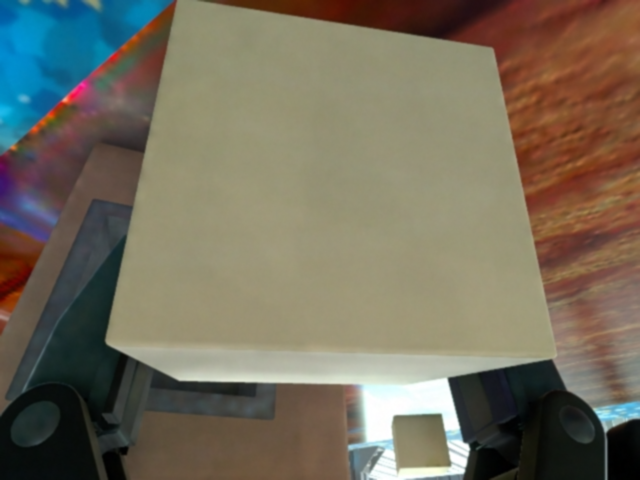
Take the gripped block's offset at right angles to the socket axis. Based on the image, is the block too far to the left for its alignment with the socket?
No
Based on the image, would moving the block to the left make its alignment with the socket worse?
No
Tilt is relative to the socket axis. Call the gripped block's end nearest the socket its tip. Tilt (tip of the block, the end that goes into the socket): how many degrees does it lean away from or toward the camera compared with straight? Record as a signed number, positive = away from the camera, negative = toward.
16°
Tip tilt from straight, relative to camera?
16° away from the camera.
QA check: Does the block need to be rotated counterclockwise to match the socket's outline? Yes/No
No
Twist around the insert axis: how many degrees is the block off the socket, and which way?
2°, counterclockwise
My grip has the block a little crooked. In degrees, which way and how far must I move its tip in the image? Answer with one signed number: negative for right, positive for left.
7°
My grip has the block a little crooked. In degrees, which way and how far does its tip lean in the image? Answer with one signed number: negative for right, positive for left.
-7°
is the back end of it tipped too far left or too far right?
left
